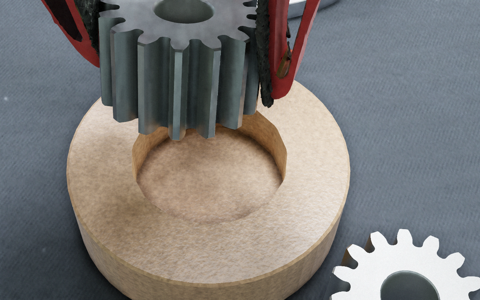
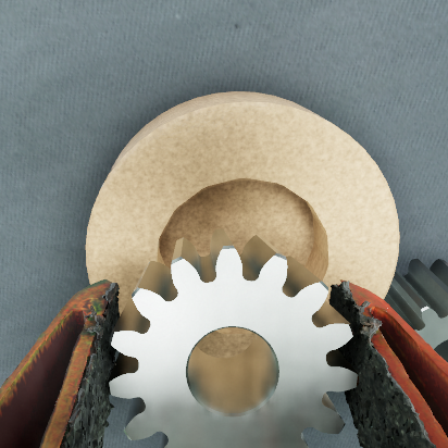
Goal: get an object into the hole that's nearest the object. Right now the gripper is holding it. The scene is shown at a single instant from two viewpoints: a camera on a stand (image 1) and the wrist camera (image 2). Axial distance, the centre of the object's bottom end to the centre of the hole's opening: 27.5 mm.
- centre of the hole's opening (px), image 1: (209, 156)
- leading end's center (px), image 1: (180, 94)
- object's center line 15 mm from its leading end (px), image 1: (182, 45)
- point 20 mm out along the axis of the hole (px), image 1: (209, 114)
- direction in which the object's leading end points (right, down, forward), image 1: [-0.08, 0.79, 0.60]
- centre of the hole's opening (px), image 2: (242, 261)
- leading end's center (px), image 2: (222, 324)
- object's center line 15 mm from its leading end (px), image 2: (227, 349)
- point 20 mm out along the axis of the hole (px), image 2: (252, 299)
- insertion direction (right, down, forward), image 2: [-0.01, -0.35, 0.94]
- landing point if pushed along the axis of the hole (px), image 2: (214, 267)
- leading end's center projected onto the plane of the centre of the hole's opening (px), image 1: (183, 154)
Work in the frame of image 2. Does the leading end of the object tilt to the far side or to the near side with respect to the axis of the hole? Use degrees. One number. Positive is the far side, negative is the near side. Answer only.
+16
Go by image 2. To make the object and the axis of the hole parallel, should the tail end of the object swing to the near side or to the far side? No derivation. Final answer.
far side
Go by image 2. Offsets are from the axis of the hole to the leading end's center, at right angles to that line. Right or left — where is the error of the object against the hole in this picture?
Left
